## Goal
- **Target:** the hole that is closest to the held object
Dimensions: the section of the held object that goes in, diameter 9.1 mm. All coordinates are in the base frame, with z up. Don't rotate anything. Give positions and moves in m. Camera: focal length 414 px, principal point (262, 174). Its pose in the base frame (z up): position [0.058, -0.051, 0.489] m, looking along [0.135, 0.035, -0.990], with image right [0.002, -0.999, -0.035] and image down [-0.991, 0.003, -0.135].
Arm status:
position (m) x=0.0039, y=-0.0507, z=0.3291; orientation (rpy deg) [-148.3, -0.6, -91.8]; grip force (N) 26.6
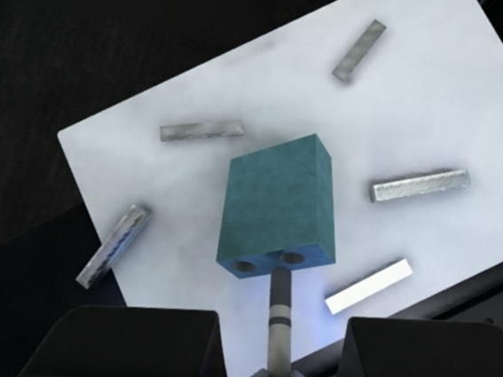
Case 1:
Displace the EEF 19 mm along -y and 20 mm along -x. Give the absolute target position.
x=-0.0161, y=-0.0697, z=0.3291

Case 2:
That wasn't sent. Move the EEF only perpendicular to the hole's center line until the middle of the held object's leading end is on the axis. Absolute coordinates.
x=0.0036, y=-0.0553, z=0.3291

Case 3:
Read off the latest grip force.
26.6 N
